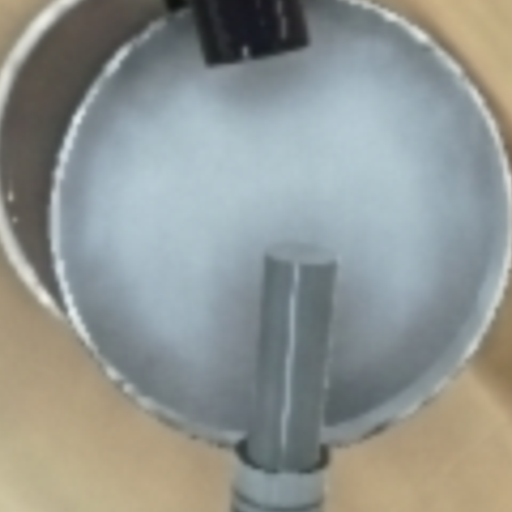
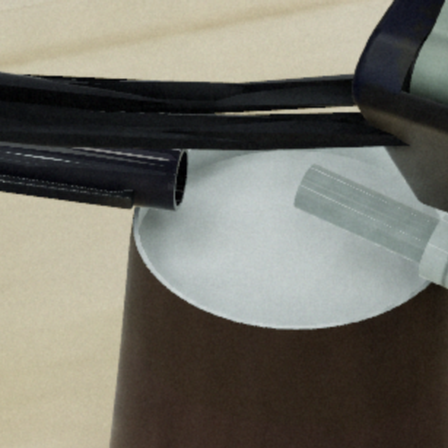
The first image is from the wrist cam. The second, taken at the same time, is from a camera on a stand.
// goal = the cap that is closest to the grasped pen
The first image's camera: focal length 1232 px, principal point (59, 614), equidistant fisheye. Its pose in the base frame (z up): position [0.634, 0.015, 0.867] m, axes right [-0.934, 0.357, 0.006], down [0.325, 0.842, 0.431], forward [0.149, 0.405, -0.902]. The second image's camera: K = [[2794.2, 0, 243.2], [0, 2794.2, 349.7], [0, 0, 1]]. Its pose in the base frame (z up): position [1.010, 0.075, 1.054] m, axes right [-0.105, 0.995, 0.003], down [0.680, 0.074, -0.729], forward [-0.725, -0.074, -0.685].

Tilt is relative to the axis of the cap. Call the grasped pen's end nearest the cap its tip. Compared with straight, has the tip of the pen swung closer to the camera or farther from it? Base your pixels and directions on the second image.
farther

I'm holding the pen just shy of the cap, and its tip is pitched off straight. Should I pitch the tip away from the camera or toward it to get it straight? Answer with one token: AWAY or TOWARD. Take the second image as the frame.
TOWARD

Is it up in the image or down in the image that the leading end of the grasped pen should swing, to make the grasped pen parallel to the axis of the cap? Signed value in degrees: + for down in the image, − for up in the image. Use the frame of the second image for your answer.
+16

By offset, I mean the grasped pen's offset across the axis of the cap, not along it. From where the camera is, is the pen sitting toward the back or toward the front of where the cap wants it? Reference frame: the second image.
front

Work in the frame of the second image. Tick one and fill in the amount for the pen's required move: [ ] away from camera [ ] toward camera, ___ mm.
Away from camera, 3 mm
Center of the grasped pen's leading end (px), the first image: (301, 253)
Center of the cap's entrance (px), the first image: (259, 56)
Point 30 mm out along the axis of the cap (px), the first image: (313, 297)
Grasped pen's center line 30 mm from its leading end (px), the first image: (280, 477)
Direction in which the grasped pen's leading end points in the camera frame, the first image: [0.00, -0.83, -0.55]
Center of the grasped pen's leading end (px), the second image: (305, 185)
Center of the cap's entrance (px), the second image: (181, 178)
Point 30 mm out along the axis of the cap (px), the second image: (339, 201)
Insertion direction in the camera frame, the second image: [-0.98, -0.15, 0.14]
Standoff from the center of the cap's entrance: 24 mm
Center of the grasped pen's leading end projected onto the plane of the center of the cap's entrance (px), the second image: (180, 167)
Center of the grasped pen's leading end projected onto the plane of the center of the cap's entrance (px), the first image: (256, 58)

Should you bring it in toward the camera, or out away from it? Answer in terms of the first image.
Out away from it
